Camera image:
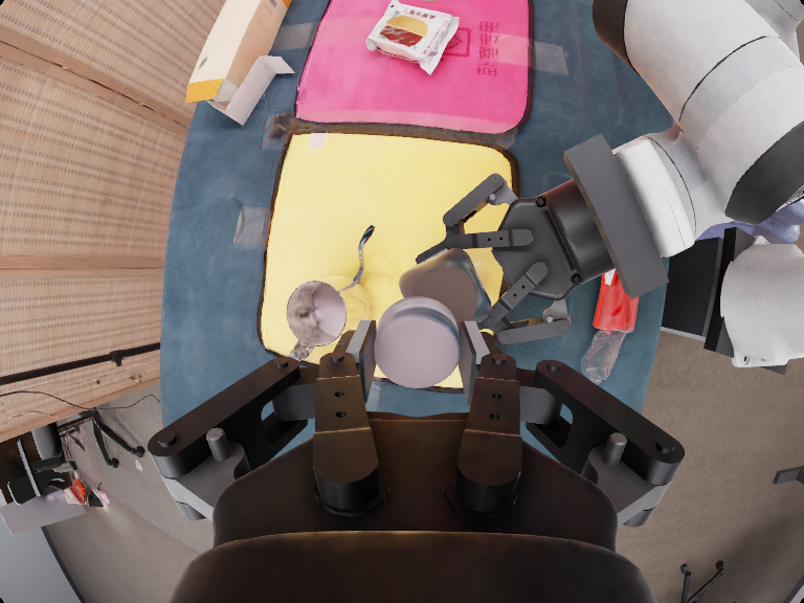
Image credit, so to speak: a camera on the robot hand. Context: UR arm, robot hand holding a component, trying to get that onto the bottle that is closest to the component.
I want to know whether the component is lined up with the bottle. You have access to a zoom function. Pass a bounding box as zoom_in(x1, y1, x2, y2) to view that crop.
zoom_in(340, 240, 530, 430)
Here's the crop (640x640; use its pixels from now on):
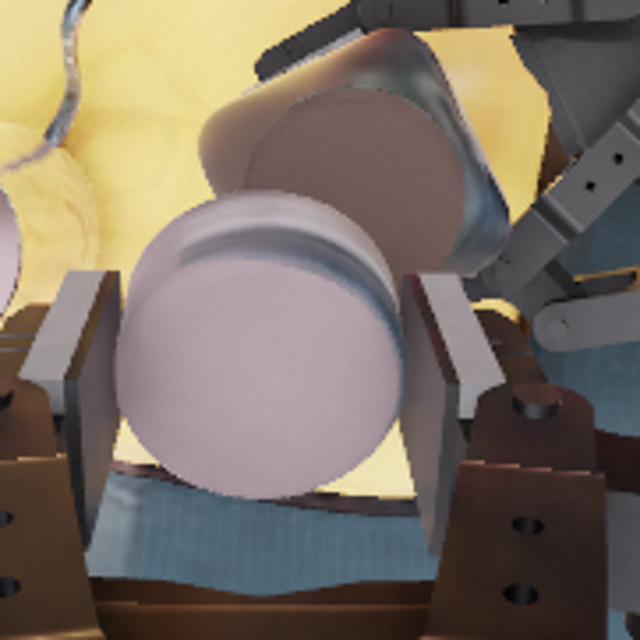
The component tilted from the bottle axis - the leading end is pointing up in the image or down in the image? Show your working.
Leading end at (261, 313)
20 mm back along its center line: (260, 387)
If it were straight, that would be at (246, 336)
The difference has a component of 52.6 px down in the image
At about 7.56 px/mm, that's 52.6 / 7.56 = 7.0 mm
Its back end leans asin(7.0 / 20) = 20° that way, so its leading end points up in the image
Answer: Up
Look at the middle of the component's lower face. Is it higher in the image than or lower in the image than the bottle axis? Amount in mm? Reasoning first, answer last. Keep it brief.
Leading end at (261, 313), bottle at (353, 203)
Gap along the axis ≈ 7.8 mm
Pushed straight on, it lands at (266, 305)
Its miss has a component of 103.5 px down in the image
Scale that way ≈ 6.59 px/mm
Offset = 103.5 / 6.59 = 15.7 mm
Answer: Lower, 15.7 mm
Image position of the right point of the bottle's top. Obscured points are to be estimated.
(459, 204)
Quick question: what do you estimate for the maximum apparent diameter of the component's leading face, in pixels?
271 px
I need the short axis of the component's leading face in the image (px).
235 px
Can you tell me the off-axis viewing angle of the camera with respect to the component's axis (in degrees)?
29°
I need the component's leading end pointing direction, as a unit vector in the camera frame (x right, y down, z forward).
[0.05, -0.40, 0.91]
